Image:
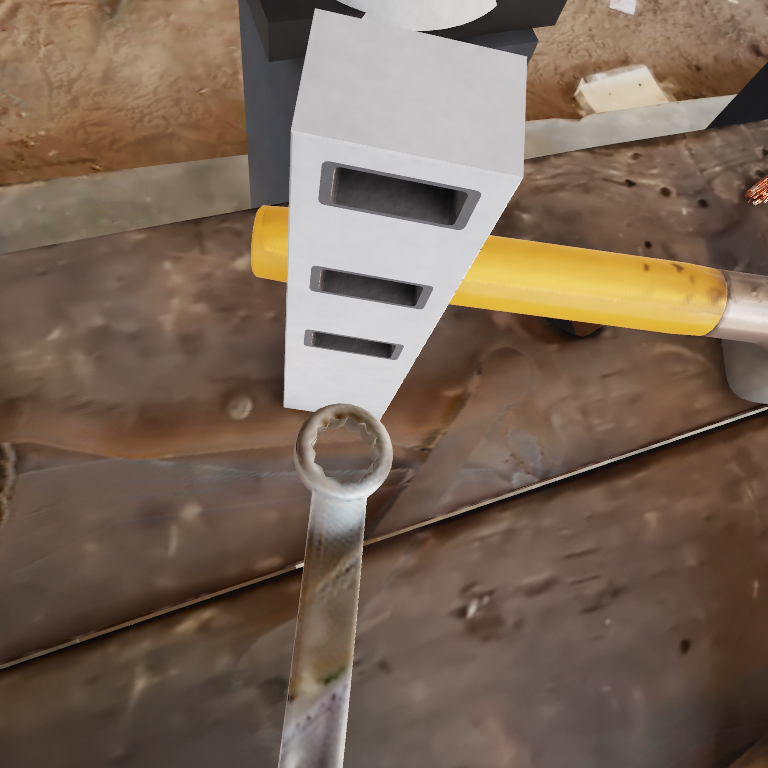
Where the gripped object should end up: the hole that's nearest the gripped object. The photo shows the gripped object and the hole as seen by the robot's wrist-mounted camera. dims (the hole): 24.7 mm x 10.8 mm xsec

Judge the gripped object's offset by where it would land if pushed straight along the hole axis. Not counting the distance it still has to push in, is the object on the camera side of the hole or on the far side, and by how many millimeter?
On the far side, 5.7 mm.
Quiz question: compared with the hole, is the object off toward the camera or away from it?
Away from it
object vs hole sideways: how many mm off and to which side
1.7 mm, left
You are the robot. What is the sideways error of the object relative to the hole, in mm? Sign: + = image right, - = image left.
-1.7 mm
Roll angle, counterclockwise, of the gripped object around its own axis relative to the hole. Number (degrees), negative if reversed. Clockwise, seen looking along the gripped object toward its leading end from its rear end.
-3
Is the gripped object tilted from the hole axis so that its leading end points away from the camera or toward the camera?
away
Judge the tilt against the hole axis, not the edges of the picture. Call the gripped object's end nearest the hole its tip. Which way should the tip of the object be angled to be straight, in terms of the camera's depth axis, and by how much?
Toward the camera, 3°
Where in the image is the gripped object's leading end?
(347, 408)
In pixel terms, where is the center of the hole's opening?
(370, 288)
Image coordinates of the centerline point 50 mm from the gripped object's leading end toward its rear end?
(317, 637)
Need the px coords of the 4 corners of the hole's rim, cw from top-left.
(321, 268), (424, 286), (414, 306), (318, 290)
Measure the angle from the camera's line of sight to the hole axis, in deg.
61°
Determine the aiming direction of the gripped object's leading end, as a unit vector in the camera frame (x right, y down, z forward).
[0.10, -0.92, 0.38]
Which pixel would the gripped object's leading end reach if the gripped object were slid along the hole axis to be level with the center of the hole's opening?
(361, 298)
